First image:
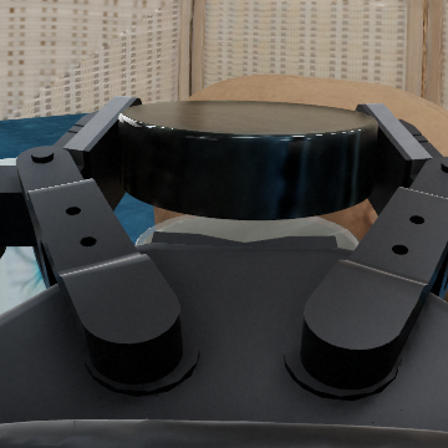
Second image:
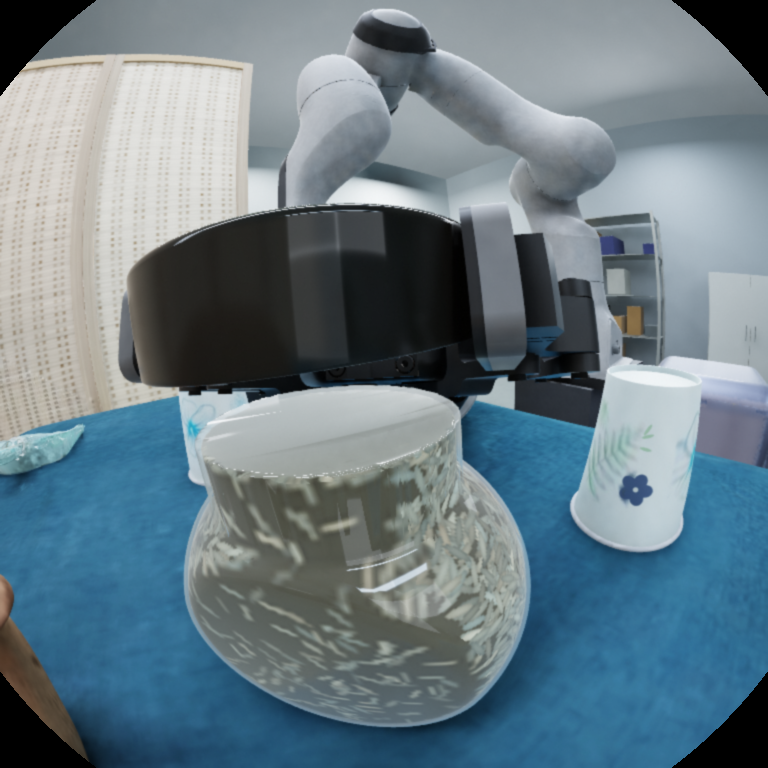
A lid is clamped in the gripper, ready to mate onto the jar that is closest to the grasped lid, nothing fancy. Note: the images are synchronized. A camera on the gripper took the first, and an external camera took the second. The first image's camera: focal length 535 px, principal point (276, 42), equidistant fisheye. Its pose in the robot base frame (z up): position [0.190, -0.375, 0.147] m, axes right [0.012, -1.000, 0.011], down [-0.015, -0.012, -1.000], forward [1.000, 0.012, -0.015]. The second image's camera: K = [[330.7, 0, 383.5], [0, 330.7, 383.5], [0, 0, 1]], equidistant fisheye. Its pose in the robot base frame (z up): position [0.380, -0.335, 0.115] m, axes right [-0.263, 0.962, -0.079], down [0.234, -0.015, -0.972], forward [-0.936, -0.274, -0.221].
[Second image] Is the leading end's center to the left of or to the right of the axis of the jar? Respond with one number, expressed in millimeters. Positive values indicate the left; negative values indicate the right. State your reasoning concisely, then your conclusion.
Leading end at (308, 344), jar at (324, 413)
Gap along the axis ≈ 15.6 mm
Pushed straight on, it lands at (318, 420)
Its miss has a component of 7.5 px to the left
Scale that way ≈ 4.71 px/mm
Offset = 7.5 / 4.71 = 1.6 mm
=> 1.6
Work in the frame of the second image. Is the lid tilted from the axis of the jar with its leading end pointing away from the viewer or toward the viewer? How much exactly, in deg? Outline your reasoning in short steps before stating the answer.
If it were straight, the lid would be seen about 85° from end-on
It's seen about 85° from end-on
Its top leans 85 - 85 = 0°
=> 0 degrees
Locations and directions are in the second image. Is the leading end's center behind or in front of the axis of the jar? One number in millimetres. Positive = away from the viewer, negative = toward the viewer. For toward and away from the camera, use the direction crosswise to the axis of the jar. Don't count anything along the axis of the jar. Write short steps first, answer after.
The second image: leading end at (308, 344), jar at (324, 413)
The first image: leading end at (246, 180), jar at (247, 242)
Let g be the gap along the axis, d the offset away from the second image's camera, and s the offset to the right in the second image
s ≈ -1.6 mm
In the second image it looks 13.8 mm out along the axis: 0.96 g + 0.29 d = 13.8
In the first image it looks 16.0 mm out along the axis: 0.93 g - 0.35 d - 0.16 s = 16.0
Solving: g = 15.5 mm, d = -3.8 mm
=> -3.8
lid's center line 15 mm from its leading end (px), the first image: (248, 122)
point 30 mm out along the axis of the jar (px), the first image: (247, 128)
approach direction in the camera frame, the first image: [-0.01, 1.00, 0.01]
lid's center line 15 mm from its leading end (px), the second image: (299, 268)
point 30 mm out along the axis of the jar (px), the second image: (310, 273)
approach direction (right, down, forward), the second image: [0.08, 0.97, 0.22]
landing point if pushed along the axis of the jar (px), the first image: (246, 236)
